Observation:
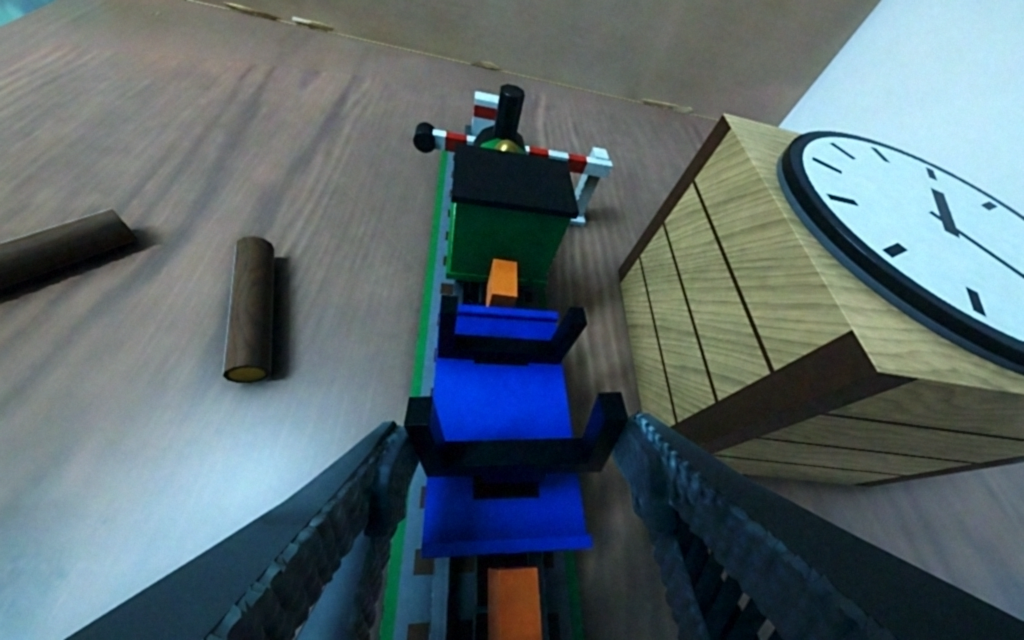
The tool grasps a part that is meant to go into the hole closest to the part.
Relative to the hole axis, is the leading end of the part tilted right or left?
right

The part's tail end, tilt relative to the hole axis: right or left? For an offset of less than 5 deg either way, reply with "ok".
left

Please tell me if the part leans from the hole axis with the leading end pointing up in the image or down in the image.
down

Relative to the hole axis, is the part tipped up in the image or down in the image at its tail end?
up

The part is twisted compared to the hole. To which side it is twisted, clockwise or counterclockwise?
Clockwise

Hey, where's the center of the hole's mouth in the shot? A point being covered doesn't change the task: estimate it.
(506,480)

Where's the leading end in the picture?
(513,472)

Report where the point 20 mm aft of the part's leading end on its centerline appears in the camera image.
(514,447)

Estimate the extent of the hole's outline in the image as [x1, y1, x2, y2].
[475, 465, 536, 496]

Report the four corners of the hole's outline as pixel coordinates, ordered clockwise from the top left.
(476,466), (534,465), (536,494), (475,496)

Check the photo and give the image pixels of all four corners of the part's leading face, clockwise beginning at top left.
(485,462), (541,460), (543,483), (484,485)

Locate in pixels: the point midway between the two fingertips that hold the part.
(516,439)

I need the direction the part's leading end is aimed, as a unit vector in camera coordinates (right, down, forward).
[-0.01, 0.69, 0.73]

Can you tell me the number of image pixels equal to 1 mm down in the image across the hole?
3.0

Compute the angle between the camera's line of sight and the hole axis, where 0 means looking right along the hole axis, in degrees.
14.3

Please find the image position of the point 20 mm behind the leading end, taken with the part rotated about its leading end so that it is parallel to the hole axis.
(528,459)

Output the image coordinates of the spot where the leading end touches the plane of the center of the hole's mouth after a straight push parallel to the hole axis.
(507,479)
